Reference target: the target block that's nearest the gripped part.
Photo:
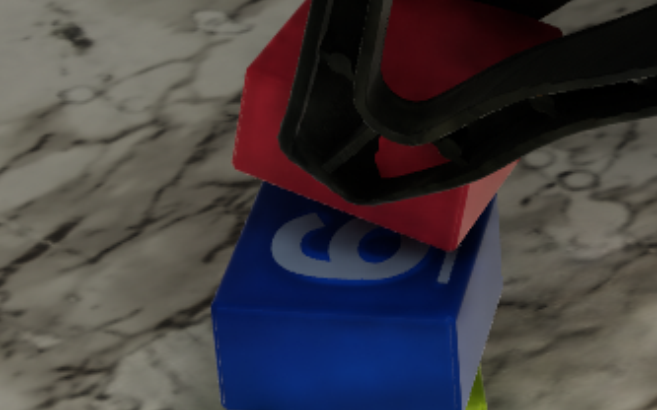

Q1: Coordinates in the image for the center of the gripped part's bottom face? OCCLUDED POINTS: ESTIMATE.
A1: (389, 148)

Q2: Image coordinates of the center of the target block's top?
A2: (355, 243)

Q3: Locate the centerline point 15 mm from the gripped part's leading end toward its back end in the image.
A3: (408, 49)

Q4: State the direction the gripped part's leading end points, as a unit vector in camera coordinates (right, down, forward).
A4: [-0.16, 0.78, 0.61]

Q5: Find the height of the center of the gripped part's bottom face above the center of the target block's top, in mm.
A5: 5 mm

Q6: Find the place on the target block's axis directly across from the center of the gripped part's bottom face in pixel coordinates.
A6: (352, 207)

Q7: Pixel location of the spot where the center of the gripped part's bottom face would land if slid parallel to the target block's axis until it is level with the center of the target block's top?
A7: (392, 184)

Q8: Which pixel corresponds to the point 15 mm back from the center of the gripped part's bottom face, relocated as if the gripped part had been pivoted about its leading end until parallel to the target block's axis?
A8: (381, 41)

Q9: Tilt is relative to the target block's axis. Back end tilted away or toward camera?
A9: toward

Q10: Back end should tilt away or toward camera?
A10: away

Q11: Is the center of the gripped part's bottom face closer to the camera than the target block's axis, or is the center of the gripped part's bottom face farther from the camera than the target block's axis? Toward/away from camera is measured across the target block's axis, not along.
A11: Farther

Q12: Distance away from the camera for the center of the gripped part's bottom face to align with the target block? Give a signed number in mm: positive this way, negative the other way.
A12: -13

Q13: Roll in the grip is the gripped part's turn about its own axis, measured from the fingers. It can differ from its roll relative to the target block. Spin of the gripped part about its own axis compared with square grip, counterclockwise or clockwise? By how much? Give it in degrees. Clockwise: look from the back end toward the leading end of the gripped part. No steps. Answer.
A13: Clockwise, 10°

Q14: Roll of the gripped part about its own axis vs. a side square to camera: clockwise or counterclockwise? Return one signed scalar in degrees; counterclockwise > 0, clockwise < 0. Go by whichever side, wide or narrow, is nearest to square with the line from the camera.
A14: -17

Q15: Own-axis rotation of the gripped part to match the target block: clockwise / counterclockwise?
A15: Counterclockwise

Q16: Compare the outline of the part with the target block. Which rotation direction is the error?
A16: Clockwise
